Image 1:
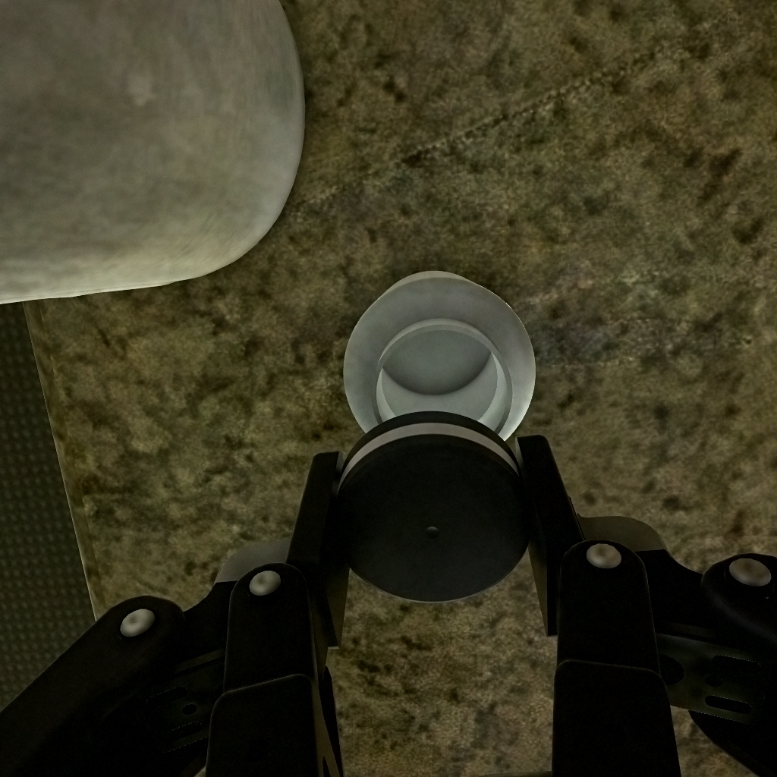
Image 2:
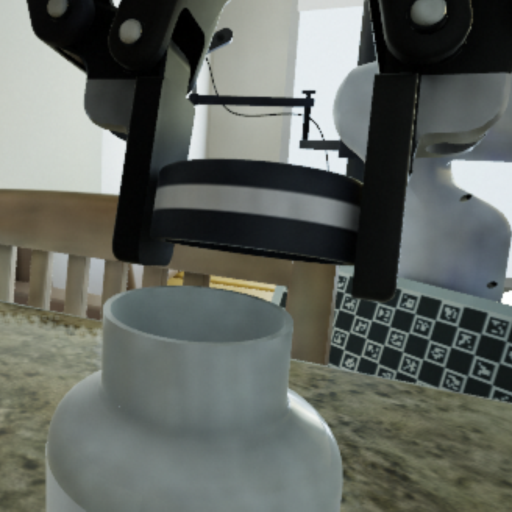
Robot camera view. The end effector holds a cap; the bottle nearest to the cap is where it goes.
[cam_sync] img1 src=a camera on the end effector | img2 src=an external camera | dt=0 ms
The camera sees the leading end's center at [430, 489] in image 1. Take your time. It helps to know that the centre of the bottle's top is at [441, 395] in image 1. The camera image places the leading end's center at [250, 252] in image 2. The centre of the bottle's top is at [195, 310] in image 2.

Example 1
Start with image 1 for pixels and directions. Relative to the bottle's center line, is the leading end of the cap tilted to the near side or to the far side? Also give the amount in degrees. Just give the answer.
14° to the near side

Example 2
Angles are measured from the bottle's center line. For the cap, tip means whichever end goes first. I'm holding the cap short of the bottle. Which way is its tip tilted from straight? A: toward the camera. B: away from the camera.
A

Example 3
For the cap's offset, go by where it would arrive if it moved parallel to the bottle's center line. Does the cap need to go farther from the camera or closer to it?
Closer to the camera, by 19.3 mm.

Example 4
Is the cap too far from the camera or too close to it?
Too far from the camera, by 19.3 mm.
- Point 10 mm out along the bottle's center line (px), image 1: [442, 406]
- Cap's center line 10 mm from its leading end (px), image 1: [431, 518]
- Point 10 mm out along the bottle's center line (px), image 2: [198, 253]
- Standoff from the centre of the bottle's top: 7.2 mm
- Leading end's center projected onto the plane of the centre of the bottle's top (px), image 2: [247, 287]
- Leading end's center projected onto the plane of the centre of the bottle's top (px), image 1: [429, 477]
